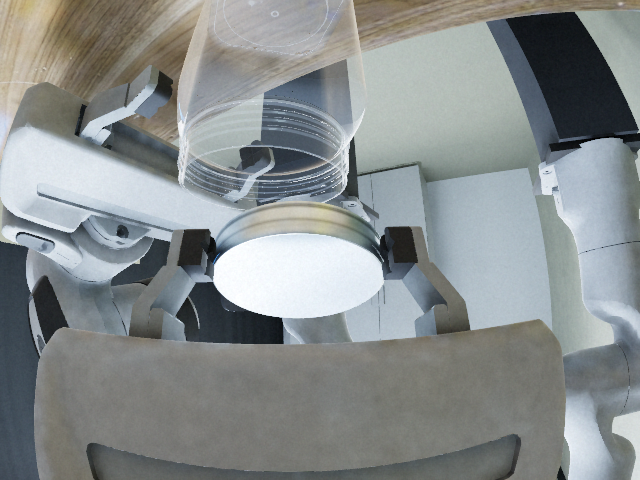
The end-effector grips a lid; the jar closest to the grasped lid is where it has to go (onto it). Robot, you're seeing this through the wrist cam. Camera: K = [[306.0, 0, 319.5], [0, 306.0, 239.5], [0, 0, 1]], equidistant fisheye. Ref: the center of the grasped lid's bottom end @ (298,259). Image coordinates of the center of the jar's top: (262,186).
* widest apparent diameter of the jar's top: 168 px
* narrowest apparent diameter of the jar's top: 66 px
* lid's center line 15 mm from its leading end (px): (298,285)
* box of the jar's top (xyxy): [179, 145, 347, 211]
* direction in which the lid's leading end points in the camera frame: [-0.04, -0.80, 0.60]
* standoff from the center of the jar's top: 30 mm
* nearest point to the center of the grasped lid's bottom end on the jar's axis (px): (261,252)
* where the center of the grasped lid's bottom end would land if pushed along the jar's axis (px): (297,201)

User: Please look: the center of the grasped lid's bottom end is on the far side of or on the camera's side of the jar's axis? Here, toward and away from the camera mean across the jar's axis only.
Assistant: far side

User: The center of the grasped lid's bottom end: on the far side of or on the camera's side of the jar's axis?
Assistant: far side

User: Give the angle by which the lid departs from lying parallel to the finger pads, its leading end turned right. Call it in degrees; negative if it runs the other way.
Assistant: 0

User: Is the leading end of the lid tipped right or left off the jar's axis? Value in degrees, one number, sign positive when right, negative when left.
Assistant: 2

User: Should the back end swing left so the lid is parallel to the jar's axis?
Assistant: no

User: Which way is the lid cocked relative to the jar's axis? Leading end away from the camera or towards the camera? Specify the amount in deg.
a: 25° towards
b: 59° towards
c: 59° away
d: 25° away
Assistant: d
